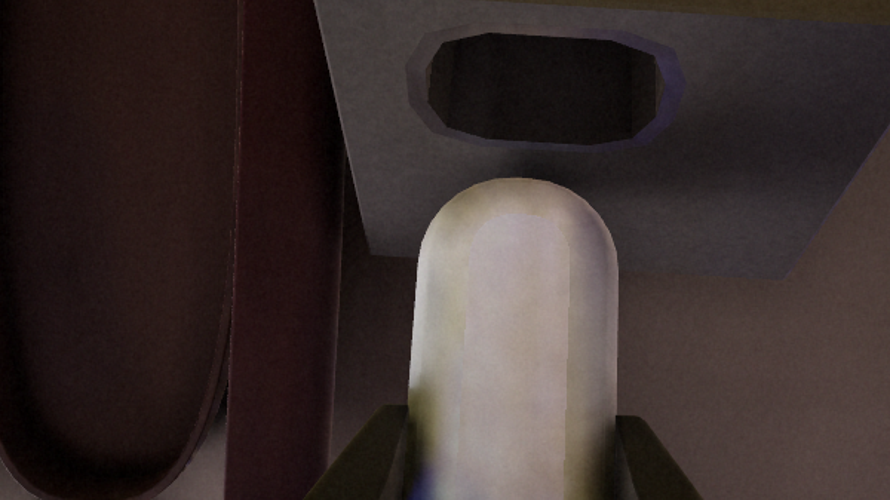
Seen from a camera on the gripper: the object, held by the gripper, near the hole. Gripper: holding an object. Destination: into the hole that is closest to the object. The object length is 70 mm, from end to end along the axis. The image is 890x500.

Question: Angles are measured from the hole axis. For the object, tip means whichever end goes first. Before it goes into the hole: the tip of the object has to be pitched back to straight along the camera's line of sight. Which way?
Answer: Away from the lens

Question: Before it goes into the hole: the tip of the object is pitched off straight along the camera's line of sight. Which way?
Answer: Toward the lens

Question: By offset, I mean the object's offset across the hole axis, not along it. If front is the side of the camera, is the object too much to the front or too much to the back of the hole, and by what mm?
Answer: Too much to the back, 15 mm.

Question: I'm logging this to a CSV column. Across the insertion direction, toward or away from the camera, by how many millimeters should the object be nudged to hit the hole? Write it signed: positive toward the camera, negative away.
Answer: 15

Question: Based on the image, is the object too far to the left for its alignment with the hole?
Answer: Yes

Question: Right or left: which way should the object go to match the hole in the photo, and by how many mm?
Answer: Right, 2 mm
